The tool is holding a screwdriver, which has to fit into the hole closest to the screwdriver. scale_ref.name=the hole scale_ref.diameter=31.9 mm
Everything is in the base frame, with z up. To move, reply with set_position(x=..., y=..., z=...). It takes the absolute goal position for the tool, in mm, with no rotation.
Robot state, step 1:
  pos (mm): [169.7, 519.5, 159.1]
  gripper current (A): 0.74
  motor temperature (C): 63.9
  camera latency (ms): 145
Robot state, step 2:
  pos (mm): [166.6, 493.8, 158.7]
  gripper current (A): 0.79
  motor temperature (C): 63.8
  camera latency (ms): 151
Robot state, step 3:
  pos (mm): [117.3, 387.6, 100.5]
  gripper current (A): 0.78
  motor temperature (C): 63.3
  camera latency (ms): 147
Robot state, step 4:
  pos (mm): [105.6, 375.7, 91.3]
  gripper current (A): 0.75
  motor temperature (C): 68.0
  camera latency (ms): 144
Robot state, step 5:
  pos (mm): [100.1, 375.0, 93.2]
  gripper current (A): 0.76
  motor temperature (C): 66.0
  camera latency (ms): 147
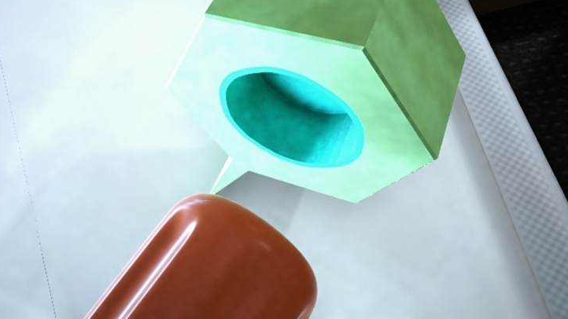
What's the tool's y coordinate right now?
375.0
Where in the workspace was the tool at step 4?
[105.6, 375.7, 91.3]
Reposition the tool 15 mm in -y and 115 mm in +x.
set_position(x=215.1, y=360.0, z=93.2)
